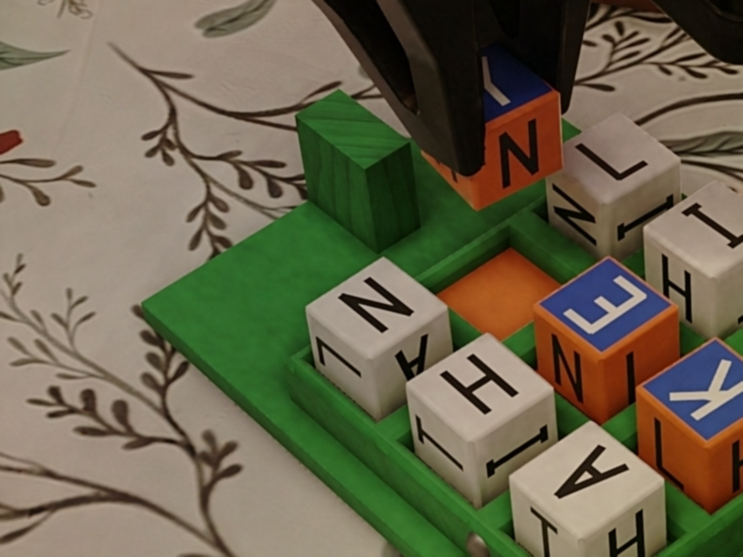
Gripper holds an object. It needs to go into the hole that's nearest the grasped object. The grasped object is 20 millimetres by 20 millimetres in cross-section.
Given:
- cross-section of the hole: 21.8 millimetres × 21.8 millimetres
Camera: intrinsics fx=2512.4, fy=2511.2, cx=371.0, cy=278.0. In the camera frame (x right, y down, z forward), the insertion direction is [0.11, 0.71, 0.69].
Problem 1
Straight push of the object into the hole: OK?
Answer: Not yet. Twist the object 7° counterclockwise, as seen from its tail end. Then push it straight in.
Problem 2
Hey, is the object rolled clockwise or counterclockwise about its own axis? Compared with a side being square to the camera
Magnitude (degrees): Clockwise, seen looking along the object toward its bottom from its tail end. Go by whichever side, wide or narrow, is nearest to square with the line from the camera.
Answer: Counterclockwise, 30°
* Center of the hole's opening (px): x=503, y=282
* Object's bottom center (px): x=492, y=162
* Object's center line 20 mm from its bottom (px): x=486, y=83
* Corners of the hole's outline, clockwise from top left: x=419, y=282, x=509, y=224, x=587, y=283, x=496, y=343
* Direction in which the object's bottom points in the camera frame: [0.09, 0.69, 0.72]
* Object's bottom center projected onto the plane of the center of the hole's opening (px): x=504, y=282
